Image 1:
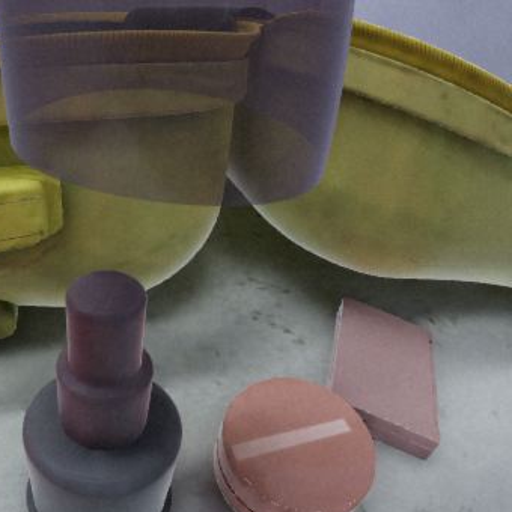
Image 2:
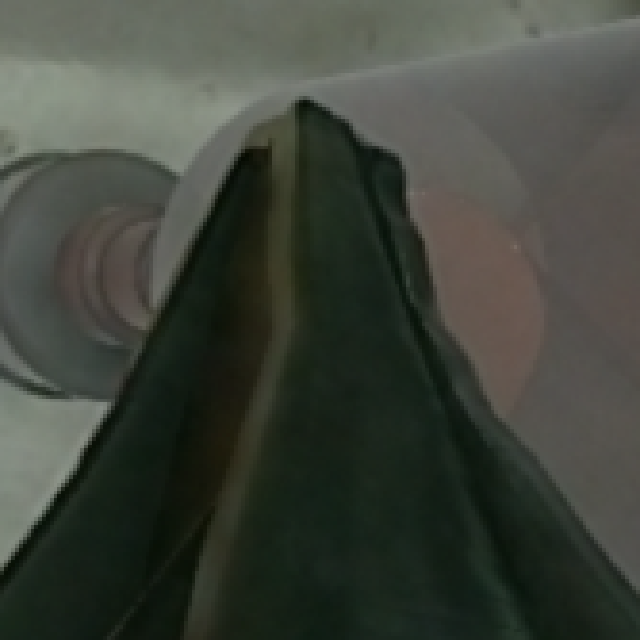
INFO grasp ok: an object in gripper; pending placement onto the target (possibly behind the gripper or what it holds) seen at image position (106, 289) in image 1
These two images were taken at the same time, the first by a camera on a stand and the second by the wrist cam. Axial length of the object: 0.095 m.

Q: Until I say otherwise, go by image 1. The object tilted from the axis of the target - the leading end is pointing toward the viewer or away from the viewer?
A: away
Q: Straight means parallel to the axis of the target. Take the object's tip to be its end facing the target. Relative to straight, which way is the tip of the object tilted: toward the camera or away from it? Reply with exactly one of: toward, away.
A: away
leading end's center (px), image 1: (168, 129)
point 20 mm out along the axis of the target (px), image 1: (106, 193)
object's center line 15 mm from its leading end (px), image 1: (171, 38)
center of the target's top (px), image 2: (193, 276)
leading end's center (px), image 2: (361, 289)
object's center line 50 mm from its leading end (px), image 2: (611, 326)
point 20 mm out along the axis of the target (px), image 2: (245, 275)
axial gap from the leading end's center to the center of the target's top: 31 mm
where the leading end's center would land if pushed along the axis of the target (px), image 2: (264, 290)
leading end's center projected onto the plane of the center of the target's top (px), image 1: (158, 287)
